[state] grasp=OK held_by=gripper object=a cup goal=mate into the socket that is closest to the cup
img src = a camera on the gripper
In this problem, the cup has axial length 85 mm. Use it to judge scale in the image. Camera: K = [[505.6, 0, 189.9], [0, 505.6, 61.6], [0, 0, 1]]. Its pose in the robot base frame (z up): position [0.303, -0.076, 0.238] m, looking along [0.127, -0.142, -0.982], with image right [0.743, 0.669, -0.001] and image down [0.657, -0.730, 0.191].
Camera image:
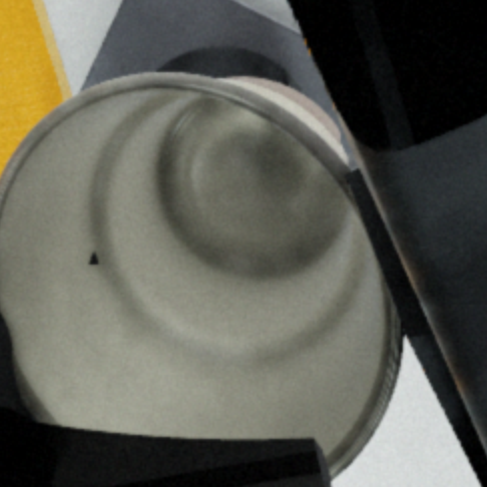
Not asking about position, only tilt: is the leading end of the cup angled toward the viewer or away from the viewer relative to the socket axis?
away
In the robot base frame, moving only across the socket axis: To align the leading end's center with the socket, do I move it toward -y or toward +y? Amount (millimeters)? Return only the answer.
-y, 1 mm
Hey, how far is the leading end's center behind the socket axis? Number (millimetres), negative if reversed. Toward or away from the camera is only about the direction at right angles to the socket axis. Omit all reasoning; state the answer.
7
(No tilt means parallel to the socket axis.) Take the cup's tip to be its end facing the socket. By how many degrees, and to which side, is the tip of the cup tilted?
14° to the right
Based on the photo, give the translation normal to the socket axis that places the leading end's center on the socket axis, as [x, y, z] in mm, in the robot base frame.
[-9.6, -1.3, 0.0]
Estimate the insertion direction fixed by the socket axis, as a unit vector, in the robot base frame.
[0.00, 0.00, -1.00]
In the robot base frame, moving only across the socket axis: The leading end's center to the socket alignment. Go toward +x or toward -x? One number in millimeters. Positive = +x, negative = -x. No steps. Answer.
-10
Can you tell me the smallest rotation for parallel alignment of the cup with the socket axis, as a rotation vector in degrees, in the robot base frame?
[-4, 19, 0]
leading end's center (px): (248, 178)
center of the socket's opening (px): (220, 139)
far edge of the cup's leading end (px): (263, 271)
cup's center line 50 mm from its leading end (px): (212, 229)
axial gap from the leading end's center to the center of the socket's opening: 23 mm
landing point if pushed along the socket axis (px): (241, 153)
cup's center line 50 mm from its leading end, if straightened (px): (271, 266)
